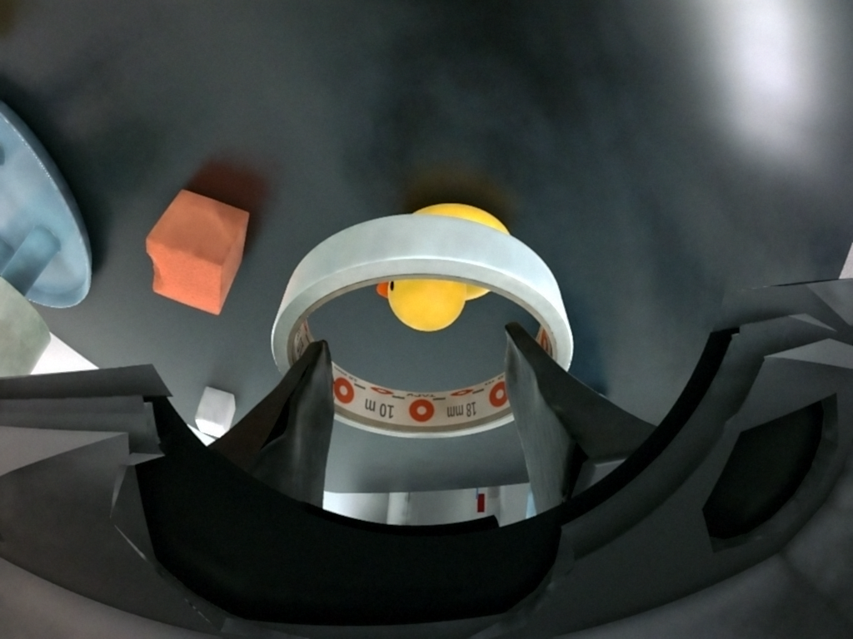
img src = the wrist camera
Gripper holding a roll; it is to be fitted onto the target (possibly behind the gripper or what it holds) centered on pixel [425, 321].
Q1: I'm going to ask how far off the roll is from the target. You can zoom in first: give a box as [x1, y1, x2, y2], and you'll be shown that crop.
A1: [260, 80, 630, 450]
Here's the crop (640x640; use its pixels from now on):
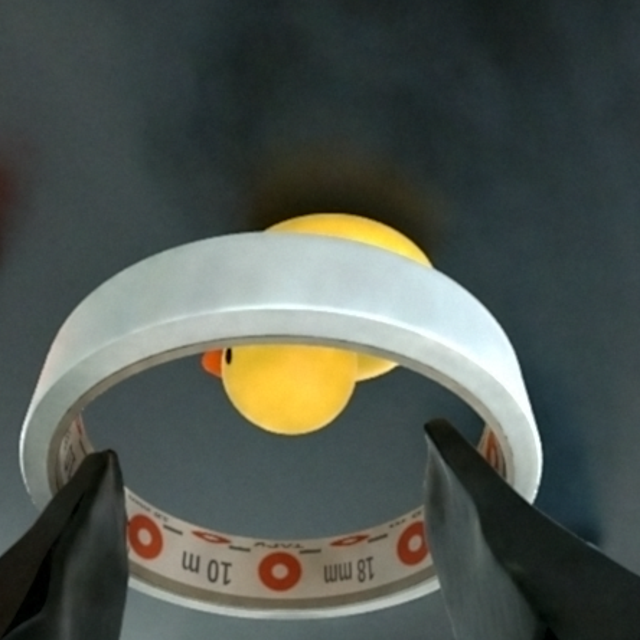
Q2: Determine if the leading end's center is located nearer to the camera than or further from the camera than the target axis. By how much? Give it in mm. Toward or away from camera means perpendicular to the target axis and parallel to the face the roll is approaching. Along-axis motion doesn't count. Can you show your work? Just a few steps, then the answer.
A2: Leading end at [282, 430], target at [286, 418]
Gap along the axis ≈ 7.7 mm
Pushed straight on, it lands at [285, 398]
Its miss has a component of 19.4 px nearer to the camera
Scale that way ≈ 3.12 px/mm
Offset = 19.4 / 3.12 = 6.2 mm
Answer: Nearer, 6.2 mm
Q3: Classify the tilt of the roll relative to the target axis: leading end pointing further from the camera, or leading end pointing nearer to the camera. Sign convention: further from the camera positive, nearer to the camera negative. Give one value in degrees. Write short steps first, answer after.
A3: Leading end at [282, 430]
10 mm back along its center line: [280, 473]
If it were straight, that would be at [278, 475]
The difference has a component of 2.4 px nearer to the camera
At about 3.02 px/mm, that's 2.4 / 3.02 = 0.8 mm
Its rear end leans asin(0.8 / 10) = 5° that way, so its leading end points further from the camera
Answer: 5
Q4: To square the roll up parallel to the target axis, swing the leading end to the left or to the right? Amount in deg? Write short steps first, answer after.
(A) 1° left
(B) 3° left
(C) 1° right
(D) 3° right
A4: Leading end at [282, 430]
10 mm back along its center line: [280, 473]
If it were straight, that would be at [278, 475]
The difference has a component of 2.6 px to the right
At about 5.63 px/mm, that's 2.6 / 5.63 = 0.5 mm
Its rear end leans asin(0.5 / 10) = 3° that way, so its leading end points to the left
Answer: D
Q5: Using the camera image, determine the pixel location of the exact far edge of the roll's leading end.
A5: [272, 553]
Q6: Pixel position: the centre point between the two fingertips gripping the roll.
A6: [275, 473]
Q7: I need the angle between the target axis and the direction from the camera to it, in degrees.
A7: 53°
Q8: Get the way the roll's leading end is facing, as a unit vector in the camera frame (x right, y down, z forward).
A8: [0.02, -0.74, 0.67]
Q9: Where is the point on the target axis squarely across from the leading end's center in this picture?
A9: [283, 449]
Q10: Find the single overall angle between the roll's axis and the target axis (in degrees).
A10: 5°
